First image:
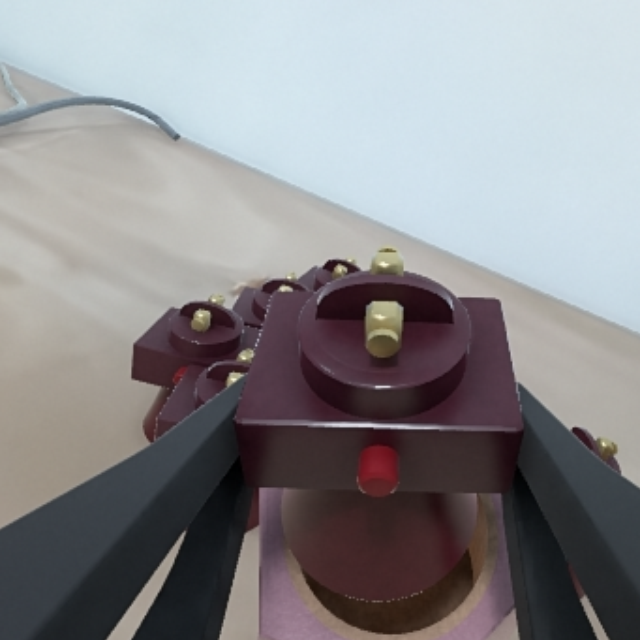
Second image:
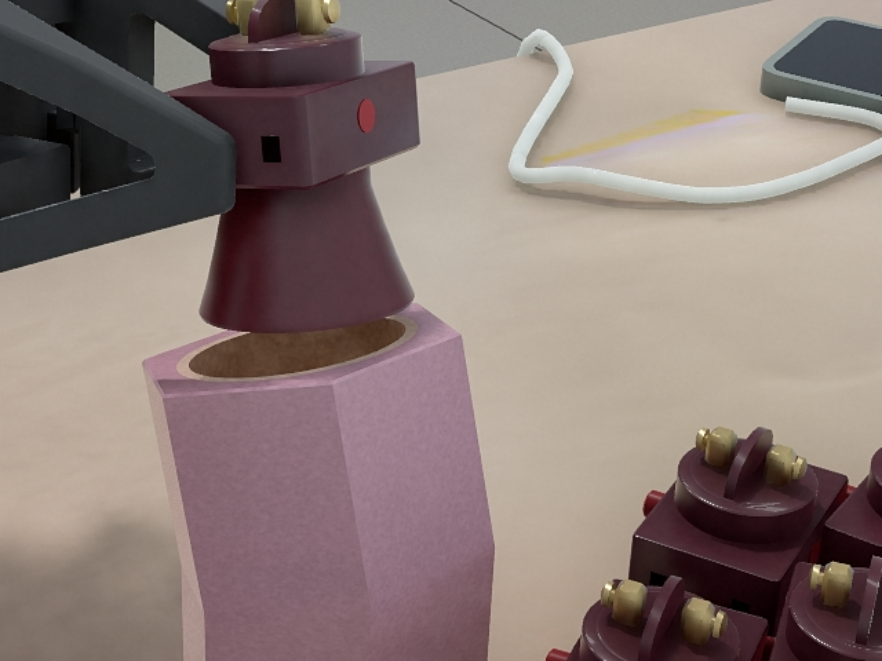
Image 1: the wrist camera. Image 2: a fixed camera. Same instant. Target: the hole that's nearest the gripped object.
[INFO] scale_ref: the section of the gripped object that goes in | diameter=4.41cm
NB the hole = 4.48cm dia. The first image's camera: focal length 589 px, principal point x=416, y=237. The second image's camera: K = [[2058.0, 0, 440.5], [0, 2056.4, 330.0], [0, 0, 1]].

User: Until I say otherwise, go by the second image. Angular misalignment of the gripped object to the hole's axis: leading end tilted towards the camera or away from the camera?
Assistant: away
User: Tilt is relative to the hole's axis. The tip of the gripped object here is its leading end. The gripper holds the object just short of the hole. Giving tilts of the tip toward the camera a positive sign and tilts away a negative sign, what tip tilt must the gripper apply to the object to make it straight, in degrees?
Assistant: +1.7°
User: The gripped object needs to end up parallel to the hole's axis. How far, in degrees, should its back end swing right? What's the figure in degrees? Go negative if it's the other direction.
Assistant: -4.9
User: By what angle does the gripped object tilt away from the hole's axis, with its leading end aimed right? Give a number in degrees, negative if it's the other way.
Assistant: -4.9
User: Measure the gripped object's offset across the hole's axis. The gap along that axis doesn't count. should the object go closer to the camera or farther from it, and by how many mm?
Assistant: closer to the camera, 1.6 mm
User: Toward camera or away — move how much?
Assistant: 1.6 mm toward the camera.
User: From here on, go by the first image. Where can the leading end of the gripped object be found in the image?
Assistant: x=380, y=498
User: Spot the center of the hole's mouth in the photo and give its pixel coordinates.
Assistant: x=392, y=523
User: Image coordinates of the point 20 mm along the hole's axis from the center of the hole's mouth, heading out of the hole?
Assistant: x=396, y=479
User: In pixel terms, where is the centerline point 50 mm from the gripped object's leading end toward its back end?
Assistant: x=384, y=339
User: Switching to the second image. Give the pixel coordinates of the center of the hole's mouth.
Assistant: x=297, y=346
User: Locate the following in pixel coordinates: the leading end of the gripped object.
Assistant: x=307, y=305
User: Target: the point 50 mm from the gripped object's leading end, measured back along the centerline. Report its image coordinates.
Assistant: x=286, y=61
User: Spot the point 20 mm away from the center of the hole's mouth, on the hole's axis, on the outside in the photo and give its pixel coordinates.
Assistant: x=280, y=250
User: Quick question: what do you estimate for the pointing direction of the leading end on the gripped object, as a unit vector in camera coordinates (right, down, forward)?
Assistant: [0.07, 0.97, 0.25]
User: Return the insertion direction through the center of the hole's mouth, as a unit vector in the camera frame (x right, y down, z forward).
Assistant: [0.15, 0.96, 0.23]
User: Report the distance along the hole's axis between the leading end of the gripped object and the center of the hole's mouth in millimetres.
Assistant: 7.6 mm
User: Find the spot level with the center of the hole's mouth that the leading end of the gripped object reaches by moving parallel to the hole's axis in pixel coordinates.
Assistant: x=313, y=341
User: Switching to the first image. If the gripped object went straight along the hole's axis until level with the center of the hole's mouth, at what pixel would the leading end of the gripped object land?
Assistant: x=379, y=514
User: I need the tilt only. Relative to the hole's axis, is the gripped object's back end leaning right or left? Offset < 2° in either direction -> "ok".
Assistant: ok
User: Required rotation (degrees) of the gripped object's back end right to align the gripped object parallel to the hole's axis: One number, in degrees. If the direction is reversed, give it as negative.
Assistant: 1.4
